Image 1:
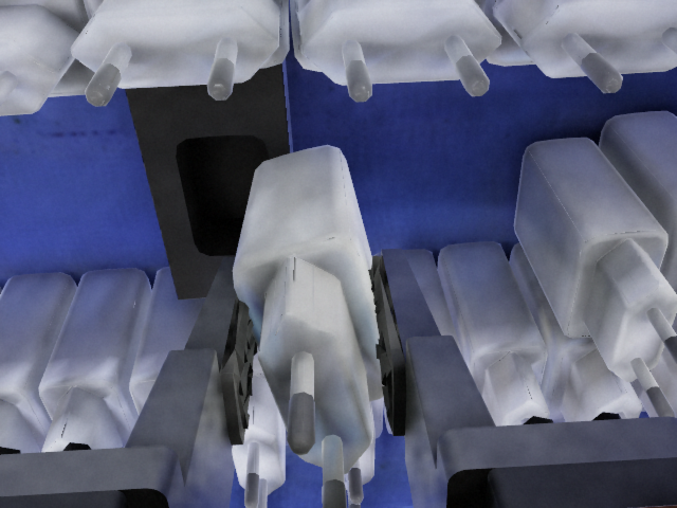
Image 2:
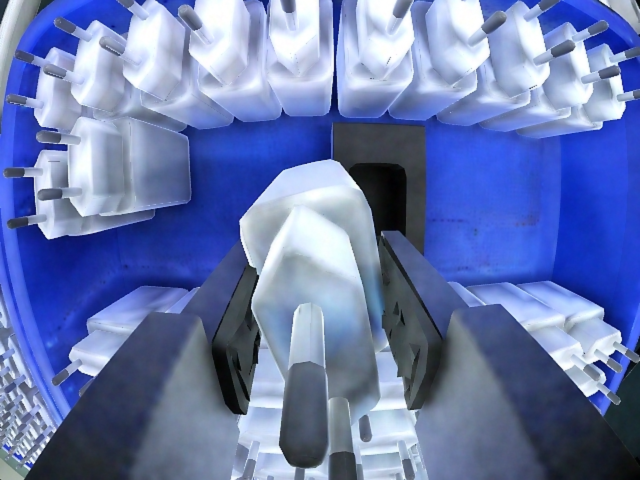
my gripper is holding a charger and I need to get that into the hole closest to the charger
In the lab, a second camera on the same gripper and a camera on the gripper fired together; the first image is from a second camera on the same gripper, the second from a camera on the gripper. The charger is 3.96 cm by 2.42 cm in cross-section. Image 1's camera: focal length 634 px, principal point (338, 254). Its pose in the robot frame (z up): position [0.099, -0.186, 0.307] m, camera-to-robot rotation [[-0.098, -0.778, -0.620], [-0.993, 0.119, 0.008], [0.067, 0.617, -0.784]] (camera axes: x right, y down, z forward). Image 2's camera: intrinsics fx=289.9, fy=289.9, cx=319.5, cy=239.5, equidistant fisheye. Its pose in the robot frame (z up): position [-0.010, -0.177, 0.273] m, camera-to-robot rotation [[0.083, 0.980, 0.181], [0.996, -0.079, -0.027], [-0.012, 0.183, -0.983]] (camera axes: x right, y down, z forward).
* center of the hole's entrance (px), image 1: (229, 199)
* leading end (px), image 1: (315, 218)
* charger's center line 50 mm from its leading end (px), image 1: (317, 323)
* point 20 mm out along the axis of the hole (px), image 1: (224, 241)
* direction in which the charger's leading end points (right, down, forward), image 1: [-0.04, -0.47, 0.88]
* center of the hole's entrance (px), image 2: (377, 211)
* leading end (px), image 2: (319, 216)
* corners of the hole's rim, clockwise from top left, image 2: (347, 162), (406, 163), (404, 257), (347, 258)
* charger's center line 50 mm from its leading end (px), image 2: (321, 283)
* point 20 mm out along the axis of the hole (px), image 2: (388, 216)
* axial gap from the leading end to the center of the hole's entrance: 0.013 m
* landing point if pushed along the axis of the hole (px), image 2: (319, 212)
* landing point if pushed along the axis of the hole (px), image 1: (313, 192)
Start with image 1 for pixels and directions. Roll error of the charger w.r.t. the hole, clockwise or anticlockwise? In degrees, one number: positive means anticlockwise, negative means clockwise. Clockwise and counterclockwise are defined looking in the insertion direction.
12
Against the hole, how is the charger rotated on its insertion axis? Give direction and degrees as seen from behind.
Anticlockwise 12°
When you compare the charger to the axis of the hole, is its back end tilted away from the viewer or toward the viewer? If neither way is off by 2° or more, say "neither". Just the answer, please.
toward
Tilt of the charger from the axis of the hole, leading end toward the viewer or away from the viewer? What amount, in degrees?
away, 10°
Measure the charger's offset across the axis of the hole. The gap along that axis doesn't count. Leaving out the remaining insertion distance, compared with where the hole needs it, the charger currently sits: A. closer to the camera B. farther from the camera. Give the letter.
A
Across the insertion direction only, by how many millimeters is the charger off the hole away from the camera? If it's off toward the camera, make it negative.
-3 mm
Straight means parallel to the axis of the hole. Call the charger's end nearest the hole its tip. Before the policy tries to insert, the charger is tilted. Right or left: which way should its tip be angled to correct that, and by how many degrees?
Left, 3 degrees
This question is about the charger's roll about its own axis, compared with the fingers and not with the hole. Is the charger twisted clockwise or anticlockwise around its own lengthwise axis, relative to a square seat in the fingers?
anticlockwise
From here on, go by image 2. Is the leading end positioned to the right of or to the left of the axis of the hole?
left
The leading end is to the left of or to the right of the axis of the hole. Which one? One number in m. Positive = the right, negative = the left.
-0.024
